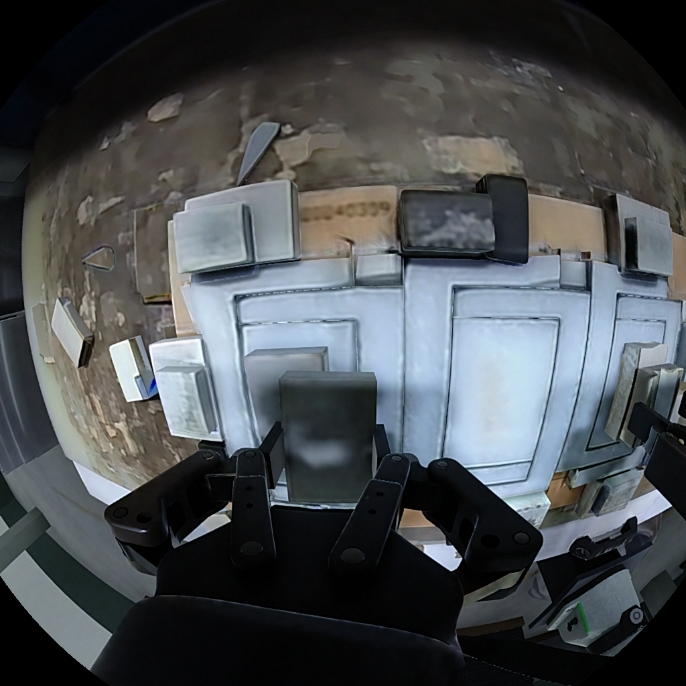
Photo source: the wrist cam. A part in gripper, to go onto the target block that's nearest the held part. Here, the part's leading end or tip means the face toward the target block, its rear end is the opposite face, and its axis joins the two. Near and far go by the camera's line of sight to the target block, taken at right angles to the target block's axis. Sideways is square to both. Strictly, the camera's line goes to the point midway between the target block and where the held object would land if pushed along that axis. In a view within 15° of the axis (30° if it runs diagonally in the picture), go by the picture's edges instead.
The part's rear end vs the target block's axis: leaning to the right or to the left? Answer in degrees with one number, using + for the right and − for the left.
3
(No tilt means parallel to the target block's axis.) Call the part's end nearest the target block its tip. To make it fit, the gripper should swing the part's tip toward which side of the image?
Right
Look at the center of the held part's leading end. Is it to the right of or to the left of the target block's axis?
right
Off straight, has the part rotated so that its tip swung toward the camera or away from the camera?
Away from the camera
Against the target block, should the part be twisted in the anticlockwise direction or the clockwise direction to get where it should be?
anticlockwise
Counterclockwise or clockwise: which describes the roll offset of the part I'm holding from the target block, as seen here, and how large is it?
Clockwise, 3°.
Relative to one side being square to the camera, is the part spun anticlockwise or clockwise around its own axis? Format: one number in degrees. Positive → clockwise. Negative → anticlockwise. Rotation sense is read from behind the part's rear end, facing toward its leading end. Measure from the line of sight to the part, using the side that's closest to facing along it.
-9
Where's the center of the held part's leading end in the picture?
(330, 434)
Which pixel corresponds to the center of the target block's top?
(289, 415)
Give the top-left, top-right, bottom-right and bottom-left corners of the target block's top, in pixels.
(242, 354), (323, 353), (333, 468), (263, 463)
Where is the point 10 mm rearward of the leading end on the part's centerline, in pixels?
(329, 442)
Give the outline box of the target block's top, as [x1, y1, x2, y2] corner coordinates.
[242, 353, 333, 468]
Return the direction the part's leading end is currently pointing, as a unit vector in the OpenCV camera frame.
[0.03, -0.15, 0.99]
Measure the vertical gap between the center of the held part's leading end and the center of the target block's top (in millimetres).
11.7
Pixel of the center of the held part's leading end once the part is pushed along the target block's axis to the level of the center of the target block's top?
(334, 424)
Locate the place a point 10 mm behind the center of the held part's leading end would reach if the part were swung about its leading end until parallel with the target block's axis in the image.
(327, 443)
